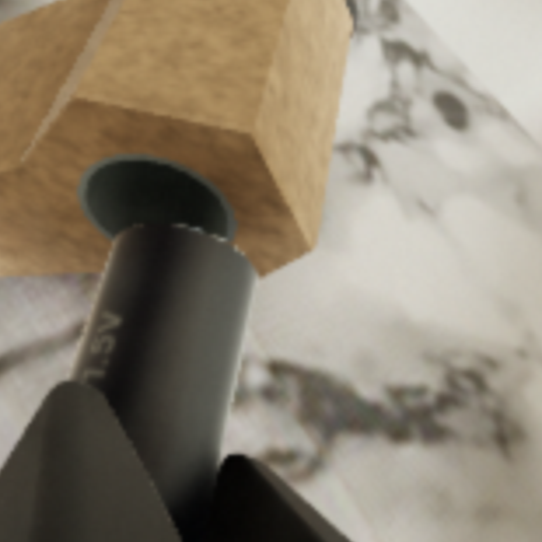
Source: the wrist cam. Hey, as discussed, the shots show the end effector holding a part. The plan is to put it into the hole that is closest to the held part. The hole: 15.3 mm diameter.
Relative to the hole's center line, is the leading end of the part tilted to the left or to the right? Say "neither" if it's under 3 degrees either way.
neither
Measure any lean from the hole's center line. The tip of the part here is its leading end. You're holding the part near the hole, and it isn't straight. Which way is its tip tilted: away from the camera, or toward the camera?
toward
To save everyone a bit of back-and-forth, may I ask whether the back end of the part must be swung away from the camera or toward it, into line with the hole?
Toward
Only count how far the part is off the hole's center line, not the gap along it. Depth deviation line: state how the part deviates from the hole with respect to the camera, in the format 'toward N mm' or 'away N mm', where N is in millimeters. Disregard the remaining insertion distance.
toward 1.9 mm
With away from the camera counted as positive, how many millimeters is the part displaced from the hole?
-1.9 mm
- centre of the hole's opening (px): (154, 212)
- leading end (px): (185, 259)
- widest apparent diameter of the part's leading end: 149 px
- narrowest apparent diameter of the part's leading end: 66 px
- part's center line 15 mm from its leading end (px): (143, 411)
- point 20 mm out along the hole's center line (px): (91, 385)
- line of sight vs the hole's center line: 53 degrees
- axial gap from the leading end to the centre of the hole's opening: 0.0056 m
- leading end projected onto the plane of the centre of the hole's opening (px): (198, 215)
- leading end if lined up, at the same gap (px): (139, 254)
